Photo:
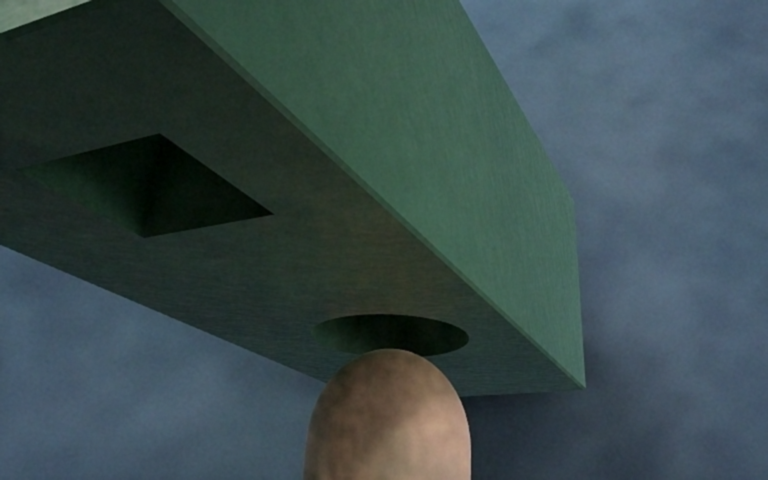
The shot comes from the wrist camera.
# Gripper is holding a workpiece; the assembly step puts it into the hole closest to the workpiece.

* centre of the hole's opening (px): (389, 337)
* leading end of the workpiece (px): (392, 353)
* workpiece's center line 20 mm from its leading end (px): (387, 452)
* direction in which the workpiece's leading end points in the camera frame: [0.06, -0.87, 0.49]
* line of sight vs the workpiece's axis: 69 deg
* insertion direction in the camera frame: [0.04, -0.92, 0.39]
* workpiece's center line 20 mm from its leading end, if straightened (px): (389, 455)
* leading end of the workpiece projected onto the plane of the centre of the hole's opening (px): (393, 333)
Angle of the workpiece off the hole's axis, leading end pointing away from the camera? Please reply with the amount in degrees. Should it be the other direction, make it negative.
7
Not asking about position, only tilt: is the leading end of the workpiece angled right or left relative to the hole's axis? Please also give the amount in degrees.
right, 1 deg
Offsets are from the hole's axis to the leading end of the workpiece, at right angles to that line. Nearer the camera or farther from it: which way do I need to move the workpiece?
Farther from it.
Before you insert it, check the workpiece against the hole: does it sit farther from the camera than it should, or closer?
Closer
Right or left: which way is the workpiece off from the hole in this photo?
It's off to the right.
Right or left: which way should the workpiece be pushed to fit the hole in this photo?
It should be pushed to the left.
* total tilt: 7 deg
